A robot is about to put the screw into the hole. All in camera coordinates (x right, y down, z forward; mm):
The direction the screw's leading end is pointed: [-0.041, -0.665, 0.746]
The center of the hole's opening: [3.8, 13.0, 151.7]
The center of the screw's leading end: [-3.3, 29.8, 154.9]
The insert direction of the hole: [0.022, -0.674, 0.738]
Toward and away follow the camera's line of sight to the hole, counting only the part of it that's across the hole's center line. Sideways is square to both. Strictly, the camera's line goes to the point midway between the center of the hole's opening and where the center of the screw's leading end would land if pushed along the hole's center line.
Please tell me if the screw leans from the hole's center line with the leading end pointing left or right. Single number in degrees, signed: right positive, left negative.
-4
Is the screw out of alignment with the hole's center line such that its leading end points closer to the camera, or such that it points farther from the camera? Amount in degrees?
farther, 1°
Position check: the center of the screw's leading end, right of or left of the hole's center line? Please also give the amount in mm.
left, 7 mm
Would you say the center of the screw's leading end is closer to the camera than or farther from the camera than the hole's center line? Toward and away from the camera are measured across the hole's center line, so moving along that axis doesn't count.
farther
